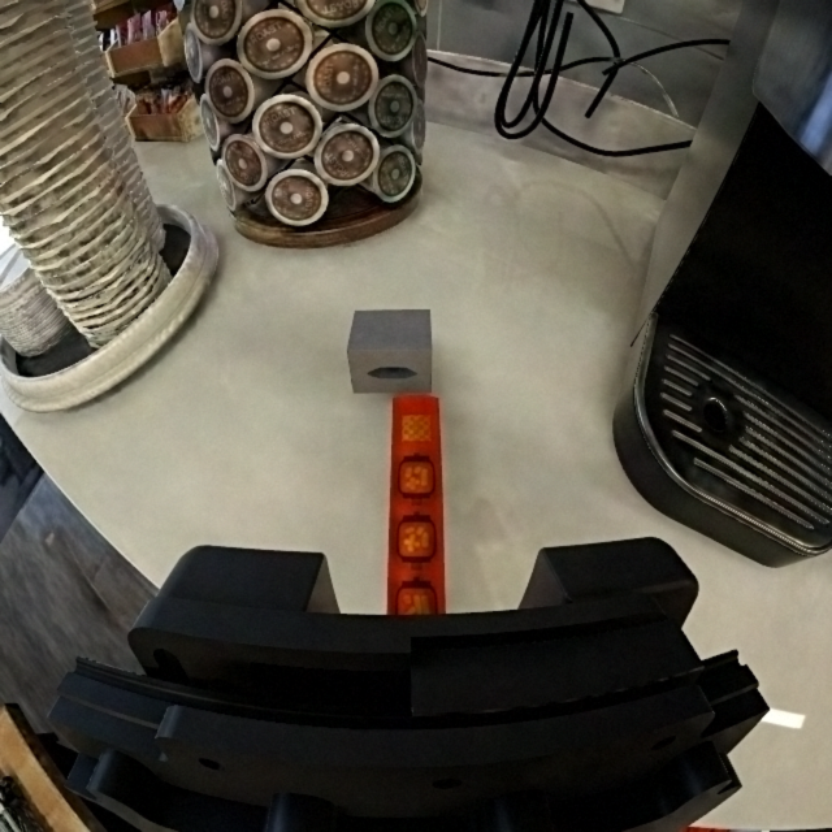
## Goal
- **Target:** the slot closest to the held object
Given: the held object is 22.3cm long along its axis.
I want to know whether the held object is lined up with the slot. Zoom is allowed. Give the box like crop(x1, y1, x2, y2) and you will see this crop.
crop(290, 310, 580, 600)
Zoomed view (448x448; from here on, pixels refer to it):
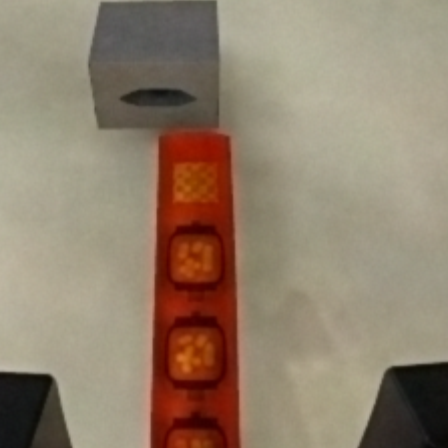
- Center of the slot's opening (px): [158, 97]
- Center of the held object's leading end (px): [194, 135]
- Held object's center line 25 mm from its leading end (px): [194, 204]
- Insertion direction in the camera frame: [0.00, -0.73, 0.69]
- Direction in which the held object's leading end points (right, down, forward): [0.00, -0.84, 0.54]
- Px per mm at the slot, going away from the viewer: 2.4
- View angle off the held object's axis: 55°
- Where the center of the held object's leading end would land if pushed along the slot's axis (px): [194, 119]
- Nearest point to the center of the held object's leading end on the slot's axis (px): [157, 113]
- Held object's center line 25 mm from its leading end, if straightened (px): [194, 195]

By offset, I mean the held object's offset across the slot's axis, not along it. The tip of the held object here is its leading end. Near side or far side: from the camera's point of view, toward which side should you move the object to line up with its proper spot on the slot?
Near side

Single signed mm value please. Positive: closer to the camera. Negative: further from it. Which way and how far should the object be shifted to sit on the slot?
8.6

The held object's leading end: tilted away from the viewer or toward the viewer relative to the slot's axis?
Toward

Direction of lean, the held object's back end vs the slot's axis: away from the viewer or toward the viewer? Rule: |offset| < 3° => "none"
Away
